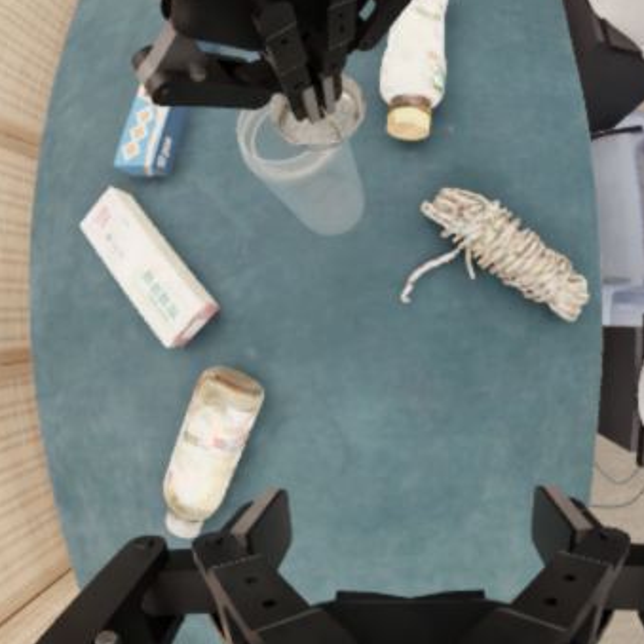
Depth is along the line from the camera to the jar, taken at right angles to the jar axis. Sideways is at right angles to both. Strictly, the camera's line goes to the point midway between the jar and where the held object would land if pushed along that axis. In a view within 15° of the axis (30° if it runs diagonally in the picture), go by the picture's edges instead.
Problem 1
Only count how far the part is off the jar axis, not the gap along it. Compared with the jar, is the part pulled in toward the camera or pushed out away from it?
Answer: Pulled in
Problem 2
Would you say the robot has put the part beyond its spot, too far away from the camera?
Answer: No
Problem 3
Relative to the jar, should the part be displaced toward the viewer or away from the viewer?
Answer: Away from the viewer
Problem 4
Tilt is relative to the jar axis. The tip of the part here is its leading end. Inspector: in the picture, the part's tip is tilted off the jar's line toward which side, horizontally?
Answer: Left
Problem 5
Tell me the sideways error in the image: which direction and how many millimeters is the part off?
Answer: Right, 19.6 mm
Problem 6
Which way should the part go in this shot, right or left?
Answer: It should go left.
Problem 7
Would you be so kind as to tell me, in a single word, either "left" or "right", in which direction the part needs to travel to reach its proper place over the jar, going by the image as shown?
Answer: left
